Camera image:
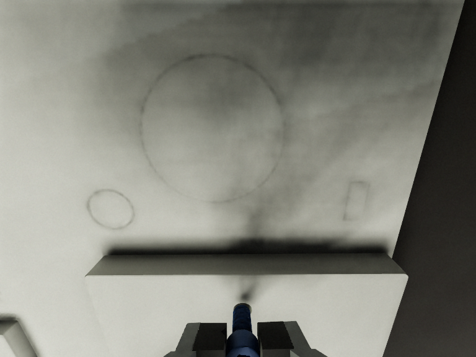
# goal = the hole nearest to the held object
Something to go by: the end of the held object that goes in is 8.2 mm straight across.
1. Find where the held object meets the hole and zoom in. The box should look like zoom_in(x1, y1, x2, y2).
zoom_in(190, 257, 290, 357)
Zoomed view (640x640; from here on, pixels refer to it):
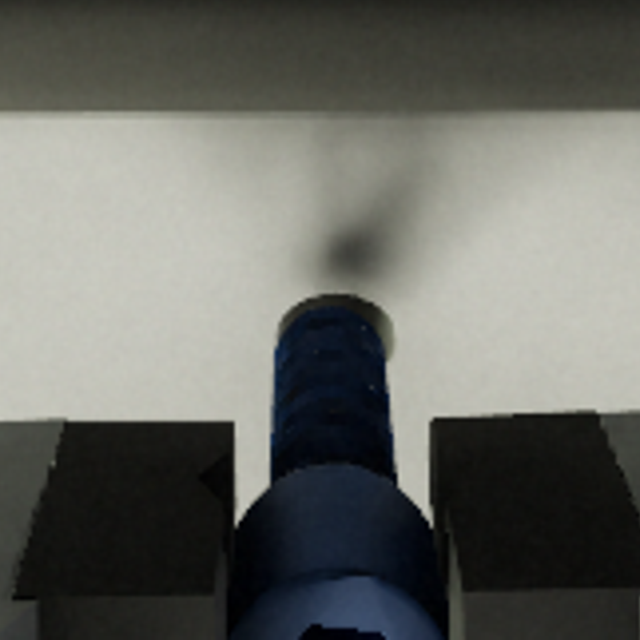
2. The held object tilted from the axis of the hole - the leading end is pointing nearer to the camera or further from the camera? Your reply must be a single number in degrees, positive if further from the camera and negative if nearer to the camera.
23
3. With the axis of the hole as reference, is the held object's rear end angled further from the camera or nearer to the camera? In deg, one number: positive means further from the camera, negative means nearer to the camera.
-23
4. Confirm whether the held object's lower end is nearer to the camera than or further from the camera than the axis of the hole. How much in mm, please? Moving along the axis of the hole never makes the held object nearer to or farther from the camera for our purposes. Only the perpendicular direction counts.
nearer, 4.0 mm
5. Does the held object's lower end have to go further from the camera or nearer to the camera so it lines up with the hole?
further
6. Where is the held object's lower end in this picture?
[329, 359]
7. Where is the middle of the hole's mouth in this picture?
[336, 340]
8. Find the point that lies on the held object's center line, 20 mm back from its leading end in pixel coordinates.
[331, 573]
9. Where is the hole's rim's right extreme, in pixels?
[395, 341]
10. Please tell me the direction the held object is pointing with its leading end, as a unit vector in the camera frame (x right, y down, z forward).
[0.01, 0.06, 1.00]
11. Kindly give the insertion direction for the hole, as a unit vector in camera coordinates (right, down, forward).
[0.02, -0.33, 0.94]
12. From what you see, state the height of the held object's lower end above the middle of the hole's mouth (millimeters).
4.5 mm
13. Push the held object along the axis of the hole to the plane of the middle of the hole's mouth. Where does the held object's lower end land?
[329, 302]
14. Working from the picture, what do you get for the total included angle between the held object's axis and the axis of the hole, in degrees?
23 degrees
